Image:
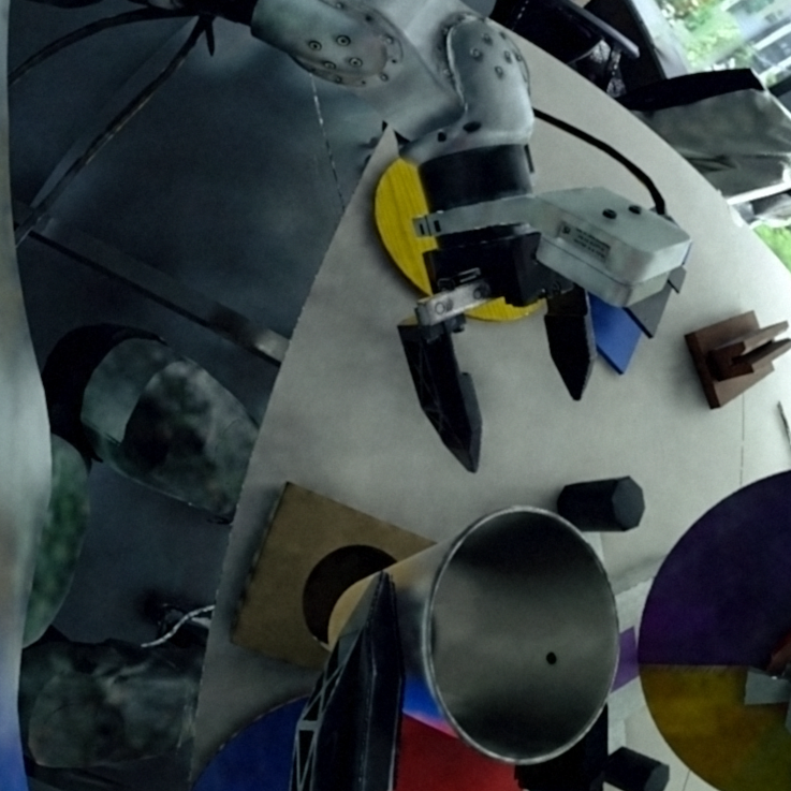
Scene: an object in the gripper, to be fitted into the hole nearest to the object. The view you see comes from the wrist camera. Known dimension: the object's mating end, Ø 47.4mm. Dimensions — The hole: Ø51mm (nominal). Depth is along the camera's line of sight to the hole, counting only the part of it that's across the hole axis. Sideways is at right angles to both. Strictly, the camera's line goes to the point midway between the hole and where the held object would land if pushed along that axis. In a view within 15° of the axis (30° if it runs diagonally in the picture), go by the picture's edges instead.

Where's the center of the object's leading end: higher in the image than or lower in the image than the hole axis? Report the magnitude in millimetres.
Lower, 6.6 mm

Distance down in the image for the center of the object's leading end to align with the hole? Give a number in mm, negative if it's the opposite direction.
-6.6

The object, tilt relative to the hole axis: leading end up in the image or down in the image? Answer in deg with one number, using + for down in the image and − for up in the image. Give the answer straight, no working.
+12.8

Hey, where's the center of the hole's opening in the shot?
[358, 601]

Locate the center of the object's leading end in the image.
[384, 635]

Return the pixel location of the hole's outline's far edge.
[404, 628]

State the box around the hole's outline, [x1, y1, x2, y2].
[302, 545, 411, 657]

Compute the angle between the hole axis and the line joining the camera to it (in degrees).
18.2°

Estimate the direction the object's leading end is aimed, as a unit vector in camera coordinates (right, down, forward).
[-0.55, 0.24, 0.80]

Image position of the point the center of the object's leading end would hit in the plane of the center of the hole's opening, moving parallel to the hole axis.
[355, 617]

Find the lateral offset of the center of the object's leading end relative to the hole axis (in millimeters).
7.0 mm
